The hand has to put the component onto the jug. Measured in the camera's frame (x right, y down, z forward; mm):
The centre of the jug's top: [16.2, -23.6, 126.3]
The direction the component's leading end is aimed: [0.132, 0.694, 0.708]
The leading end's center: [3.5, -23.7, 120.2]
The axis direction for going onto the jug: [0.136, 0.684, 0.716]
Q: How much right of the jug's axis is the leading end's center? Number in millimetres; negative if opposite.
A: -12.0

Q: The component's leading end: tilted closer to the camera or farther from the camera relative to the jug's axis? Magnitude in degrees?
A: 1° closer

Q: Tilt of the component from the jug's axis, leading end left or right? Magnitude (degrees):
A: 0°

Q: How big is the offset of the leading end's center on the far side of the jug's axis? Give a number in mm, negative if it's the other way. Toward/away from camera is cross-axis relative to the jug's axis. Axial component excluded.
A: -4.1
